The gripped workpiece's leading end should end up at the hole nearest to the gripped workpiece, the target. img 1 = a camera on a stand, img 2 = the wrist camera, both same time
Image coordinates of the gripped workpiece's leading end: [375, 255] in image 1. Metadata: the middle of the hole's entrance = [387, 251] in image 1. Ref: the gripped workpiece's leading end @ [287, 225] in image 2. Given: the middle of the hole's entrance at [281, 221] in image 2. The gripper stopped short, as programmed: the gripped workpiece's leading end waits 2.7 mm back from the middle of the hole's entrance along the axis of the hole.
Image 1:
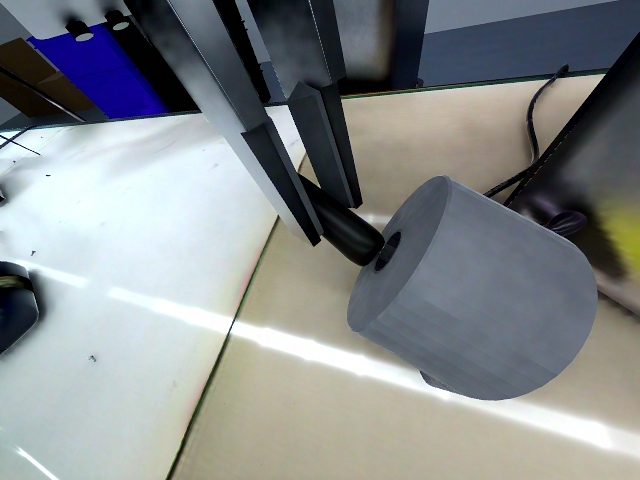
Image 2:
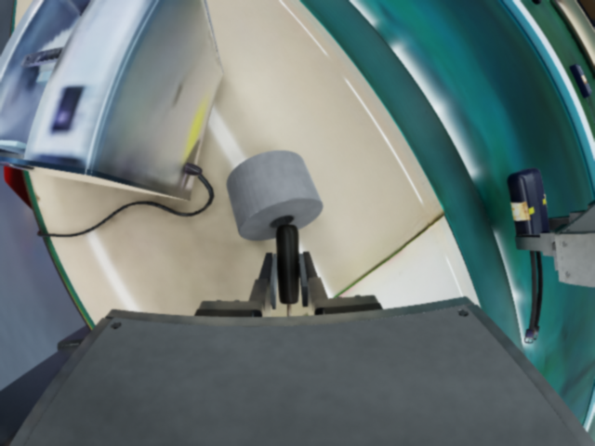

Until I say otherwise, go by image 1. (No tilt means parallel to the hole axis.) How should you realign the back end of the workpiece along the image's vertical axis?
Tilt it down
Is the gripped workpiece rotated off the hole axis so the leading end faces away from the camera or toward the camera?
Toward
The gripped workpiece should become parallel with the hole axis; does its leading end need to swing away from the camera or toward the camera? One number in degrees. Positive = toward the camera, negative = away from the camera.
-19
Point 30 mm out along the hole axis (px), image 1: [315, 211]
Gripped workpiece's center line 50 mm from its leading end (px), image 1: [288, 184]
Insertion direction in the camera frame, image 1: [0.87, 0.49, -0.05]
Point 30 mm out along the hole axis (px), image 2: [296, 262]
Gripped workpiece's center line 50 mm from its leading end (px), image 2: [289, 298]
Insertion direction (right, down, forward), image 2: [-0.33, -0.88, 0.35]
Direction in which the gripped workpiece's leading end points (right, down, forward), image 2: [-0.03, -0.99, 0.16]
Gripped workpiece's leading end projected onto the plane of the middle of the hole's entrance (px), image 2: [285, 221]
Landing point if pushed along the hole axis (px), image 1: [382, 259]
